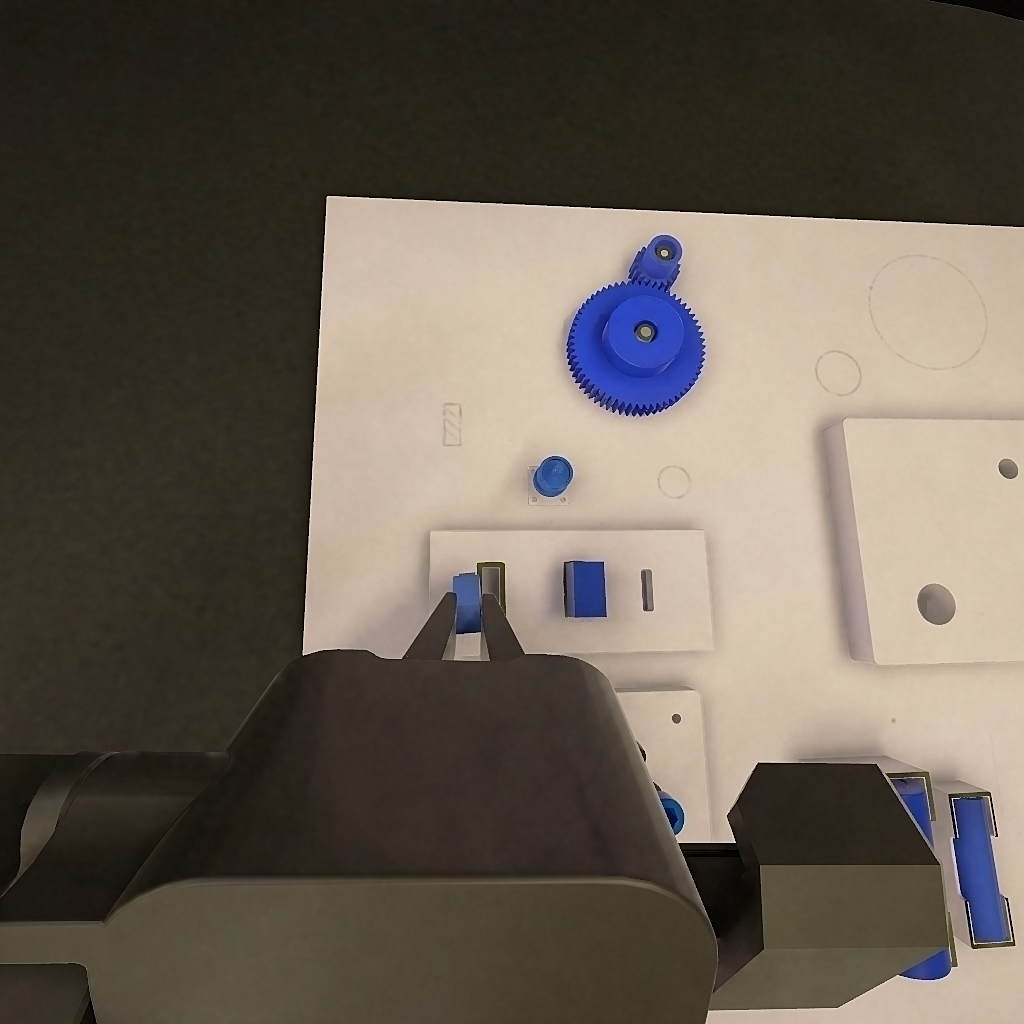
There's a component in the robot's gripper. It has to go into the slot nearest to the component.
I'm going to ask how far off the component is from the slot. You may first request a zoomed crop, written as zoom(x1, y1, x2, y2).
zoom(410, 530, 530, 650)
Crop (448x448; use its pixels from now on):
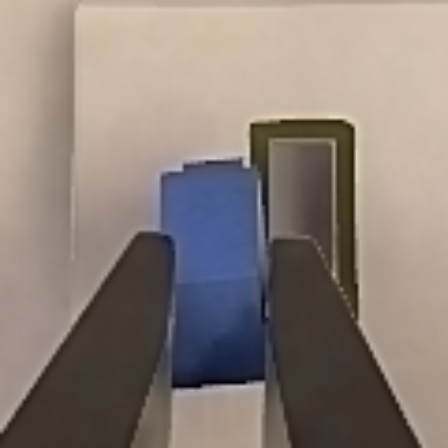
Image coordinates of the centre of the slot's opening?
(303, 227)
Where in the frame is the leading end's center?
(222, 244)
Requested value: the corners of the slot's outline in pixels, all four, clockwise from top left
(268, 138), (336, 137), (338, 318), (268, 319)
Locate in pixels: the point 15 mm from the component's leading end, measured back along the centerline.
(218, 290)
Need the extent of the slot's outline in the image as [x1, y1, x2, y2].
[268, 137, 338, 319]
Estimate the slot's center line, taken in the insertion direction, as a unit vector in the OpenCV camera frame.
[-0.07, 0.17, 0.98]
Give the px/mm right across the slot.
9.2
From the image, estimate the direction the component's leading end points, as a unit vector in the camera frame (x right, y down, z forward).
[-0.06, -0.13, 0.99]
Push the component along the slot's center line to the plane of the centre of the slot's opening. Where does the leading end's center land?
(223, 244)
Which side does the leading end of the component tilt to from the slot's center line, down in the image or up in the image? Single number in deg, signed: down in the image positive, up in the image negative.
-17
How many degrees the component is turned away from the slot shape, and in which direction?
6° counterclockwise
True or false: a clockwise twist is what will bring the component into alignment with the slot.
True
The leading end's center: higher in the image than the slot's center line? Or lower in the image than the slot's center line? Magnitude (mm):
2 mm lower
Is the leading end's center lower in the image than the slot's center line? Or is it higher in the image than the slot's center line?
lower
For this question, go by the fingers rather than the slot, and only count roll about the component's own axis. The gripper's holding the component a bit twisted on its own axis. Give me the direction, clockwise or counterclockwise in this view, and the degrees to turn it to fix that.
Clockwise, 8°
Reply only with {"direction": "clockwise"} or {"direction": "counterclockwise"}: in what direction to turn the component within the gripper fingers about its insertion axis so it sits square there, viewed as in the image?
{"direction": "clockwise"}
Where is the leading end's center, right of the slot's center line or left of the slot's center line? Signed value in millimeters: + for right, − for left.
-9
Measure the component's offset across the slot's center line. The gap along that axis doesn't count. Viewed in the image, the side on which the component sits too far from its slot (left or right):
Left
